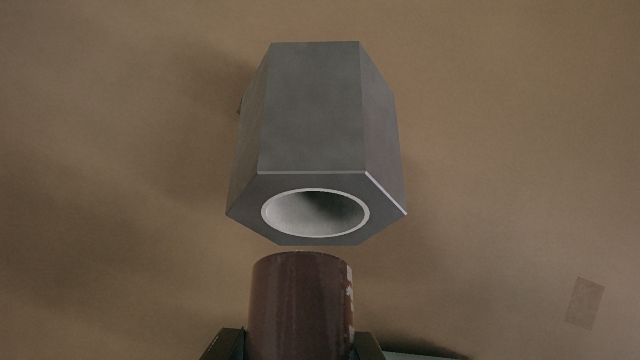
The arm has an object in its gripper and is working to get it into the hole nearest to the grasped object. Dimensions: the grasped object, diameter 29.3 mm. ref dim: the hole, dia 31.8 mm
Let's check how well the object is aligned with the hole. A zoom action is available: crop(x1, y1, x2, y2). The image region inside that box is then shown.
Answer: crop(190, 80, 470, 360)
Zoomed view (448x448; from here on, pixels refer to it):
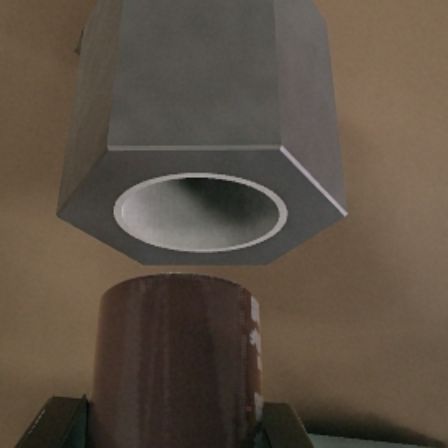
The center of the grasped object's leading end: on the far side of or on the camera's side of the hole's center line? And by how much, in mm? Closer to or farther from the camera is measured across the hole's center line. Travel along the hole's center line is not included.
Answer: 1.7 mm to the camera's side
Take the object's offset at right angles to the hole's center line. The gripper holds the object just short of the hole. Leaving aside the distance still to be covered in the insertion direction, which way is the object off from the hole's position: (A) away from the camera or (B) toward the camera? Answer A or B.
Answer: B
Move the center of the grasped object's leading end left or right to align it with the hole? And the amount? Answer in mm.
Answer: 3.6 mm right
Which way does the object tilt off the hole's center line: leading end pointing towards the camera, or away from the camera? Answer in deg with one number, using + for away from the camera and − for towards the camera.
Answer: +1
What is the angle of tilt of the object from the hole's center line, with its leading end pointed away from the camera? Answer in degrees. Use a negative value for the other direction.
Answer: +1
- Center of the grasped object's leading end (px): (179, 301)
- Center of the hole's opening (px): (200, 216)
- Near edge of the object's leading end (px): (179, 270)
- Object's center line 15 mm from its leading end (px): (177, 384)
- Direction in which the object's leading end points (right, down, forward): [0.00, -0.84, 0.54]
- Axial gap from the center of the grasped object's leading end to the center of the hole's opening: 18.4 mm
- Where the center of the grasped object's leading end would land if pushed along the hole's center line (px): (182, 212)
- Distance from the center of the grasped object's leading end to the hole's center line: 4.0 mm
